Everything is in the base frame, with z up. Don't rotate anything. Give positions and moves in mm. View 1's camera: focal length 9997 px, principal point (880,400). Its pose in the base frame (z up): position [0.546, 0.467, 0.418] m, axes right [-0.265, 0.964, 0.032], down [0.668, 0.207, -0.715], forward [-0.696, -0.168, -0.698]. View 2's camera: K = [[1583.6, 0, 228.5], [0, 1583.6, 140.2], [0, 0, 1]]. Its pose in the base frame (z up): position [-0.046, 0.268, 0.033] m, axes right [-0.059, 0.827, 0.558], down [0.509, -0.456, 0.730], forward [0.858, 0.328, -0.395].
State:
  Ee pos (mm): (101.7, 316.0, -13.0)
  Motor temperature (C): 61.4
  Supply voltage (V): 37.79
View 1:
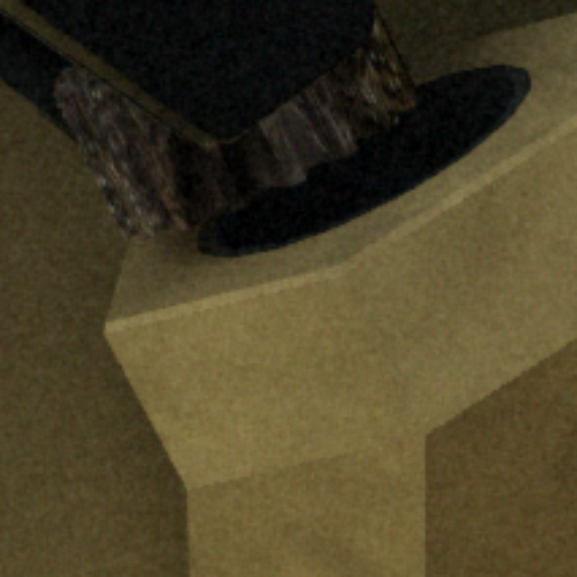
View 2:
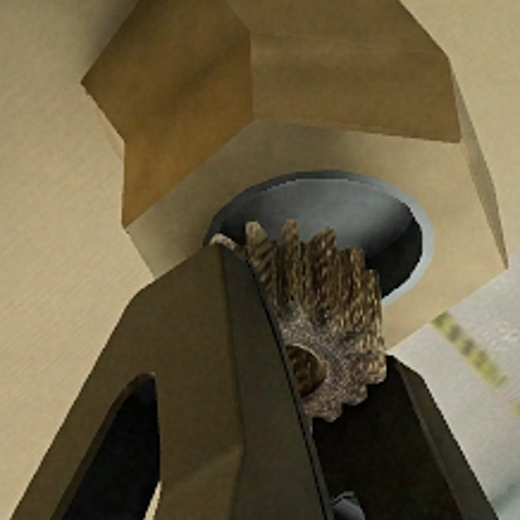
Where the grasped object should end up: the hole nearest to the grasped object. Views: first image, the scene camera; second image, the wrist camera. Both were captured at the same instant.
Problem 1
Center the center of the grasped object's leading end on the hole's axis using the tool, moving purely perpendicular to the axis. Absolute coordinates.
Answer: (98.0, 319.8, -11.6)
